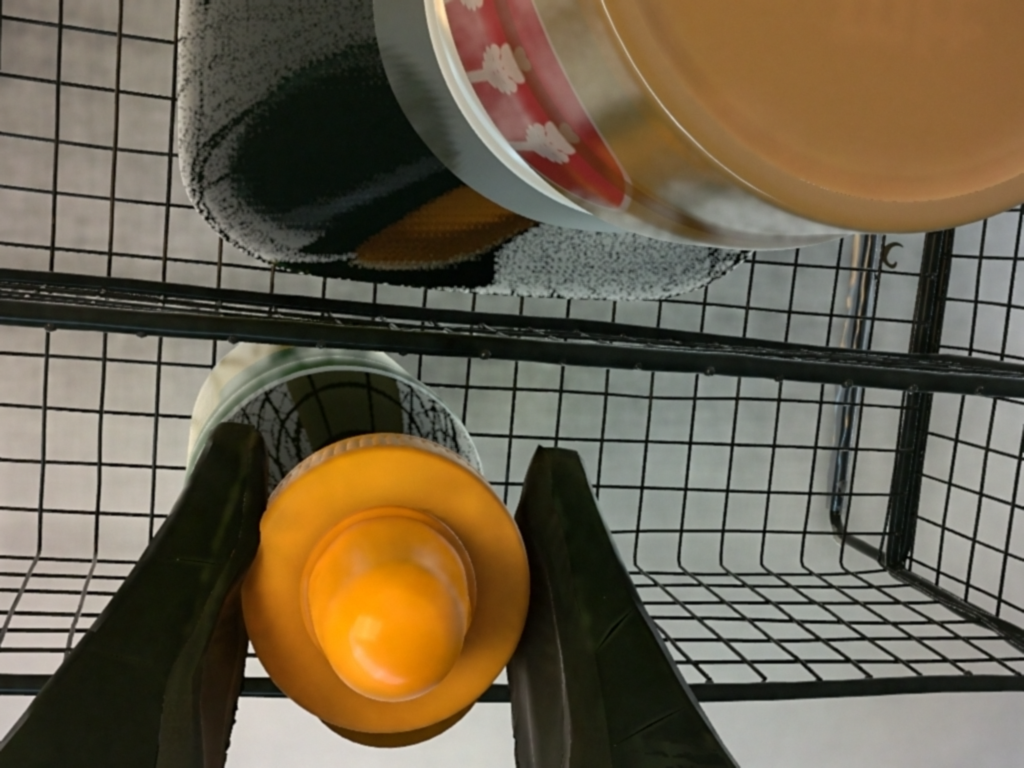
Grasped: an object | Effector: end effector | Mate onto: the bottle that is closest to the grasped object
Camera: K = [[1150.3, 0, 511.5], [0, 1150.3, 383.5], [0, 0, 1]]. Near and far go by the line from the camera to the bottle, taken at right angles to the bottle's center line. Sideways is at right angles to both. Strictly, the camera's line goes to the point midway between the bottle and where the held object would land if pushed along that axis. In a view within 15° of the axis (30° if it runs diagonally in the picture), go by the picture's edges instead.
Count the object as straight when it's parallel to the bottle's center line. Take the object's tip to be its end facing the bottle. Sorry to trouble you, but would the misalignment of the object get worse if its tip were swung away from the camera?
Yes
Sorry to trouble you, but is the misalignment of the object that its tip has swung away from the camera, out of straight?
Yes
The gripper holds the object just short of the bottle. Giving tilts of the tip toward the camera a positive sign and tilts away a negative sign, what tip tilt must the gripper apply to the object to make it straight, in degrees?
+12°
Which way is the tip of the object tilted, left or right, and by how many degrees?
Right, 2 degrees
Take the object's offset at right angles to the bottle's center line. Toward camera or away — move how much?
13 mm away from the camera.
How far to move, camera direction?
13 mm away from the camera.
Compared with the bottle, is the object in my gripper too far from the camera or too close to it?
It's too close to the camera.
